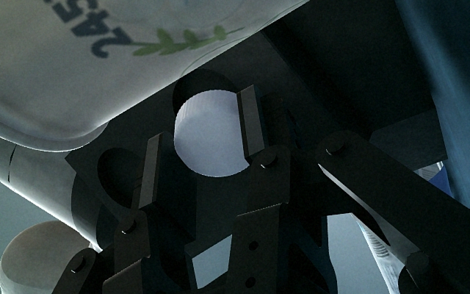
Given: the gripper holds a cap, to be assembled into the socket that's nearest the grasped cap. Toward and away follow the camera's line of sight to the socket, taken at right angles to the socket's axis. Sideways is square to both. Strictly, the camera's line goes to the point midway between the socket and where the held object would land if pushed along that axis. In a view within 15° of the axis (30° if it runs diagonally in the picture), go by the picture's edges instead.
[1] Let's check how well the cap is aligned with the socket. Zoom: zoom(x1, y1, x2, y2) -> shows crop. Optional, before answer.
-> zoom(140, 30, 350, 240)
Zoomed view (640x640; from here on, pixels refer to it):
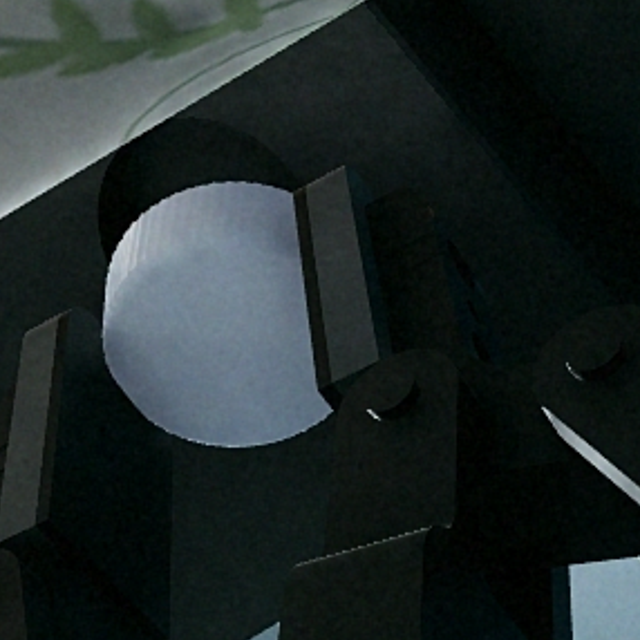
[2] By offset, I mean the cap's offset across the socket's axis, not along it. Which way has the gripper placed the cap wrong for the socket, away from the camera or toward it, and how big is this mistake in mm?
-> Toward the camera, 11 mm.
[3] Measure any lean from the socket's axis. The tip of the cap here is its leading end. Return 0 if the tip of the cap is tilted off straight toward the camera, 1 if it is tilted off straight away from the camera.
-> 1
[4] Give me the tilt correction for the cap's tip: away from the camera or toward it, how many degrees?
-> Toward the camera, 11°
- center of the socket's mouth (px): (205,238)
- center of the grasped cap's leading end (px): (235,292)
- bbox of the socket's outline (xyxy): [98, 117, 320, 350]
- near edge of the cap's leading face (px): (323,209)
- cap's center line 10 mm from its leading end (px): (235,340)
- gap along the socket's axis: 18 mm
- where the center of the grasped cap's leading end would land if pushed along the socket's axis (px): (294,241)
